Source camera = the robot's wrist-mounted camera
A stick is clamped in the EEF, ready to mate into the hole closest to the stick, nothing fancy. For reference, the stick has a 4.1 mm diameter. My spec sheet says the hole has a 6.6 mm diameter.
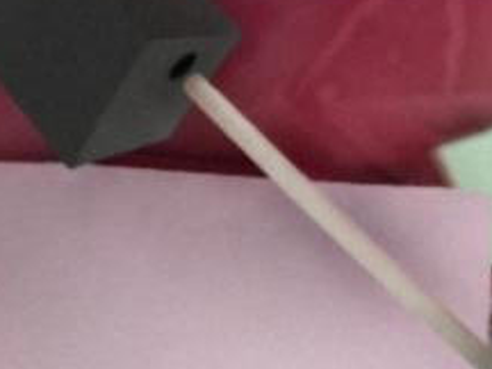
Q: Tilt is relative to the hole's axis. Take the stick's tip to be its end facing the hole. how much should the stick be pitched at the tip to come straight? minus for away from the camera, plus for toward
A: +9°
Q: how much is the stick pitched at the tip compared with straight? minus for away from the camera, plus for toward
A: -9°
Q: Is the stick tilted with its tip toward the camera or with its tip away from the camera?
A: It's tilted 9° with its tip away from the camera.
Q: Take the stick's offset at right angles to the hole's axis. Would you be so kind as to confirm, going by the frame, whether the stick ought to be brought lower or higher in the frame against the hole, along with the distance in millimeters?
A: Higher, 1 mm
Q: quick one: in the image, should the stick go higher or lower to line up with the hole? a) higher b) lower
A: a
